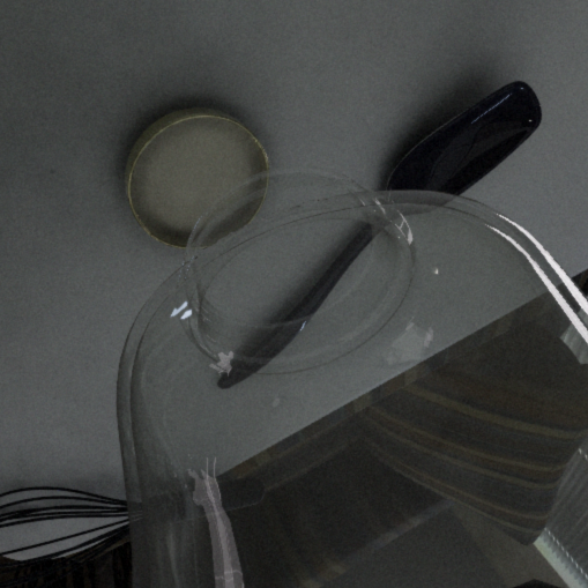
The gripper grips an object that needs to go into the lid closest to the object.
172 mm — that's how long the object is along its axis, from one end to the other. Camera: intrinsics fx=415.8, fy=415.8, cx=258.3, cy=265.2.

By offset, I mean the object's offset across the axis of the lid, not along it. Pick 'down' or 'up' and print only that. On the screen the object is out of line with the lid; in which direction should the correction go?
down
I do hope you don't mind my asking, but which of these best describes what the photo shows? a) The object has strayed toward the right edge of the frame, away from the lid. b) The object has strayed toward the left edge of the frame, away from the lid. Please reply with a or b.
a
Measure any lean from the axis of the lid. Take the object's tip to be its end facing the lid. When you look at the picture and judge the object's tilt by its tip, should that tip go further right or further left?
The tip should go further left.
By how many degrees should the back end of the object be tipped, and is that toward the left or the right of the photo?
11°, toward the right.
